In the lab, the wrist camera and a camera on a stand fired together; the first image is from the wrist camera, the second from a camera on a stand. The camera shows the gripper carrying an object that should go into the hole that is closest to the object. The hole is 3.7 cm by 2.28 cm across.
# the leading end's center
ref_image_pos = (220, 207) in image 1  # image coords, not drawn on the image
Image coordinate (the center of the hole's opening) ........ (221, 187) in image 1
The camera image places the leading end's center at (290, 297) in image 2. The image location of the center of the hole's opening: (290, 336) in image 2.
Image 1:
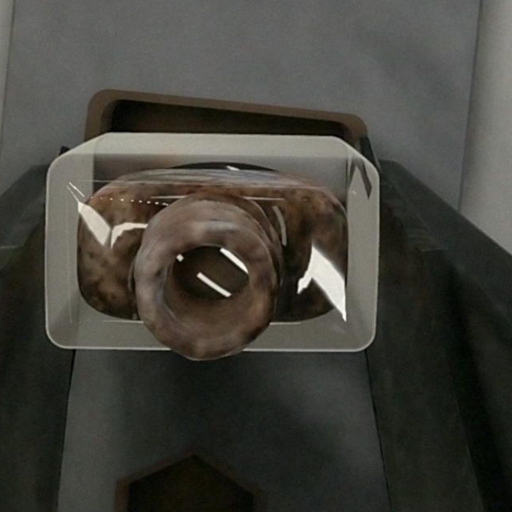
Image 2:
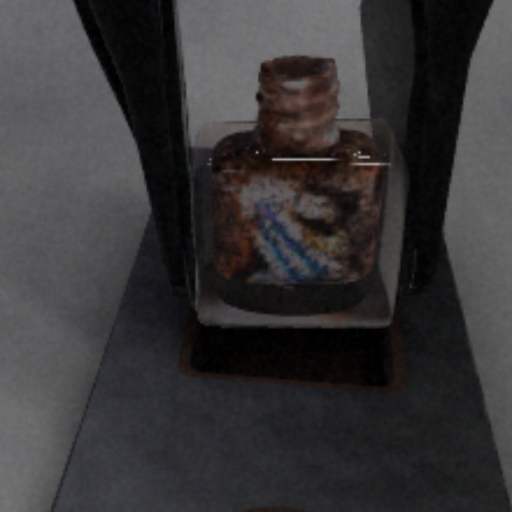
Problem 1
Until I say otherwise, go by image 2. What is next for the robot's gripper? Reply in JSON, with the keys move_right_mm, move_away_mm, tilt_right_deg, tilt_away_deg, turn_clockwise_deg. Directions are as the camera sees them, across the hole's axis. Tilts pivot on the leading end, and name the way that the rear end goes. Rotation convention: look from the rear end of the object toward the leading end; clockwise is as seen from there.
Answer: {"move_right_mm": 0.3, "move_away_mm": -1.7, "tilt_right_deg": 0, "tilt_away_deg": -2, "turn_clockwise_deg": 5}
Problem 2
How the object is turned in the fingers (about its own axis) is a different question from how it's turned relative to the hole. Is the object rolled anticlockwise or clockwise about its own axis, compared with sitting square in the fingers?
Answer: Clockwise
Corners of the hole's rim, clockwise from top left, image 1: (102, 96), (355, 122), (339, 277), (87, 253)
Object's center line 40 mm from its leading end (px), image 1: (208, 276)
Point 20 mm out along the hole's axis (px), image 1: (217, 205)
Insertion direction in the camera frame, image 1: [-0.02, -0.02, 1.00]
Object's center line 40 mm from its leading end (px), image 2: (297, 98)
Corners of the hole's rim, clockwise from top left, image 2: (202, 293), (386, 304), (396, 388), (187, 371)
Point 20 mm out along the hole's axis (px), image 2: (293, 252)
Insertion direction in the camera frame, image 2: [0.08, 0.84, 0.54]
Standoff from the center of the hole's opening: 8.3 mm
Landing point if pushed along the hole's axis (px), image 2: (289, 330)
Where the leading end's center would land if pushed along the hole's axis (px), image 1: (222, 199)
